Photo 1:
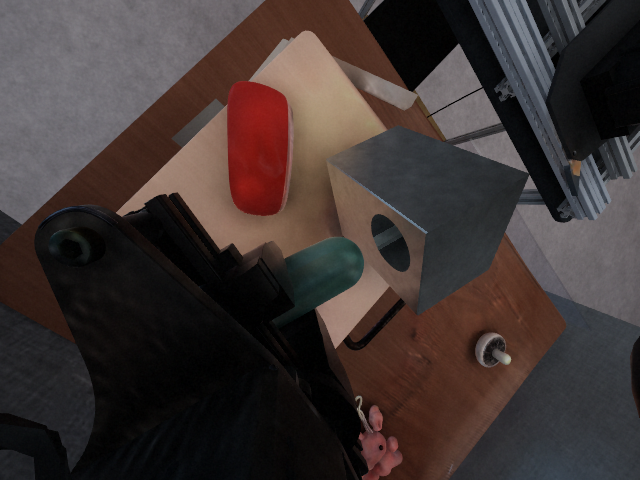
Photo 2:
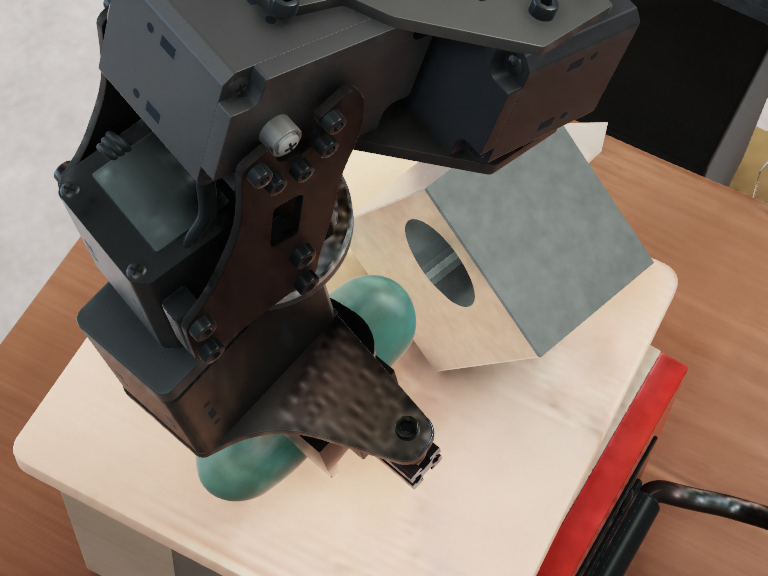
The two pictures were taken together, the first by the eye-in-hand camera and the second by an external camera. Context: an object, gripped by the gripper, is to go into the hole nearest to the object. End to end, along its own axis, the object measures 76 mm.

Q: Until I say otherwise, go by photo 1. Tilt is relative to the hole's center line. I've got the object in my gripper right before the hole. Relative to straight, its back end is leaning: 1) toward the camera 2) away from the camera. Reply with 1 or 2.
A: 2

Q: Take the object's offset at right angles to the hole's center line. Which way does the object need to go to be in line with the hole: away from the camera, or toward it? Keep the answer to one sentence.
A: It needs to go toward the camera.

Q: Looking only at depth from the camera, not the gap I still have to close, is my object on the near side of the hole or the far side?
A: It's on the far side.

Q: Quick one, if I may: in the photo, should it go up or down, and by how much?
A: Down, 3.3 mm

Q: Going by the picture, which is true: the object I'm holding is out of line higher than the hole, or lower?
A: higher

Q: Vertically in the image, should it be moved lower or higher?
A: Lower
